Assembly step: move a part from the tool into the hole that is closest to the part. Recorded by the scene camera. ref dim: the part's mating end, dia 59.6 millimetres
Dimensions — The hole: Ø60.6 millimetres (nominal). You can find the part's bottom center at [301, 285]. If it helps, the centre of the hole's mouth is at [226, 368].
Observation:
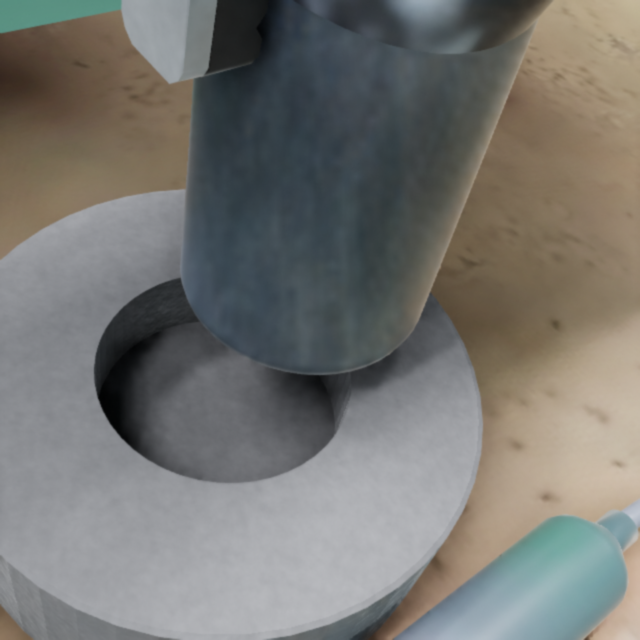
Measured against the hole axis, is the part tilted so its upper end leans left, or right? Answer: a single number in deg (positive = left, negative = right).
1
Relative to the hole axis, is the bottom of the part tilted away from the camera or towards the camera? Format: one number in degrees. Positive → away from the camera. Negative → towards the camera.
-2
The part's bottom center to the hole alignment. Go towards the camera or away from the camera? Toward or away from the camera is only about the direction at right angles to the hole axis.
Towards
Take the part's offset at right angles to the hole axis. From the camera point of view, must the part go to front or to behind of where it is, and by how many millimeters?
To front, 22.1 mm
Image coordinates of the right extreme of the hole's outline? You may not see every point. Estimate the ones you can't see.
[350, 394]
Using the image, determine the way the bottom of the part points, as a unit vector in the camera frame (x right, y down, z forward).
[-0.18, 0.66, 0.73]
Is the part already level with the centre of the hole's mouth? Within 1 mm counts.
No
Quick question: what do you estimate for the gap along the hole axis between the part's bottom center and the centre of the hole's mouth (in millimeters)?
10.2 mm
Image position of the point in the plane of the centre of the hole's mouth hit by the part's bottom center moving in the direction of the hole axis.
[294, 311]
